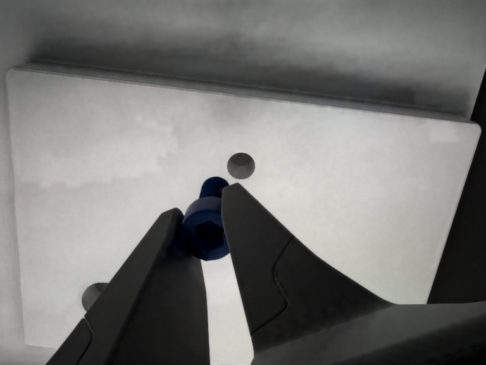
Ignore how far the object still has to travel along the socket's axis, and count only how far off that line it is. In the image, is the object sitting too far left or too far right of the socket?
Left

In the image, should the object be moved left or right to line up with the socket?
Right

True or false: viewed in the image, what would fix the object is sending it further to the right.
True
